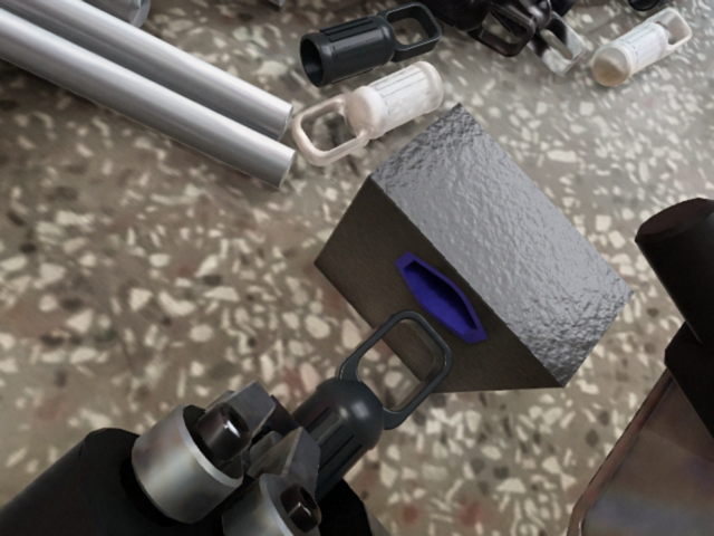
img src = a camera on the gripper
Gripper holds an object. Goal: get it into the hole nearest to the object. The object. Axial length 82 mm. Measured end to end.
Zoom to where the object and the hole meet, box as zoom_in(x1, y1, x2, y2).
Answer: zoom_in(240, 220, 530, 510)
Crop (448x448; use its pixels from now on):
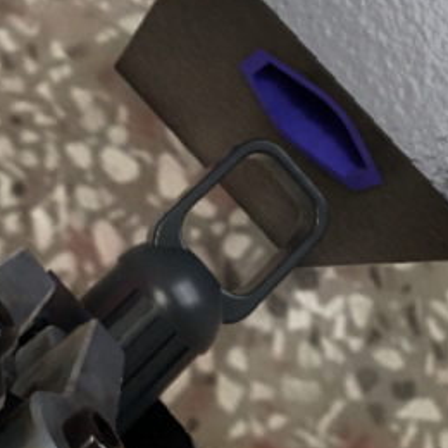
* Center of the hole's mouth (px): x=308, y=121
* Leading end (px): x=295, y=172
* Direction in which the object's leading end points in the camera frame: [0.72, -0.62, 0.30]
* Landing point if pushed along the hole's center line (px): x=313, y=153
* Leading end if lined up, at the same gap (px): x=289, y=141
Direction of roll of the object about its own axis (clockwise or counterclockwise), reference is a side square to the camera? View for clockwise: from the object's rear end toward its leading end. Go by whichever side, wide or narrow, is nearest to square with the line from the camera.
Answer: Clockwise
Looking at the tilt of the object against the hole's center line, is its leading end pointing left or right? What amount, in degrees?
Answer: 2° right
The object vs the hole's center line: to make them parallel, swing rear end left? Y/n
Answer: No
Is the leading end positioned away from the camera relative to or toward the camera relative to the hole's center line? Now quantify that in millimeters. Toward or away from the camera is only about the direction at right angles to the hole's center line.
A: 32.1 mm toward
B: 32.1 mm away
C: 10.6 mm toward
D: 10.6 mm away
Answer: D
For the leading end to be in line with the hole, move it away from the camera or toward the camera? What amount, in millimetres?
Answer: 10.6 mm toward
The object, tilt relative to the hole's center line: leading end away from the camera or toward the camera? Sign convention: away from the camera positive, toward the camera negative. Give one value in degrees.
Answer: -4
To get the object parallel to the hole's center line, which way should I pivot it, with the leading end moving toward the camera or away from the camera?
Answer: Away
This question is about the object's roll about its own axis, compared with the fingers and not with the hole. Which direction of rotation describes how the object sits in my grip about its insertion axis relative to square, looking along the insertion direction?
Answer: Counterclockwise
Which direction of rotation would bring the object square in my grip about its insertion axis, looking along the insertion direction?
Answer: Clockwise
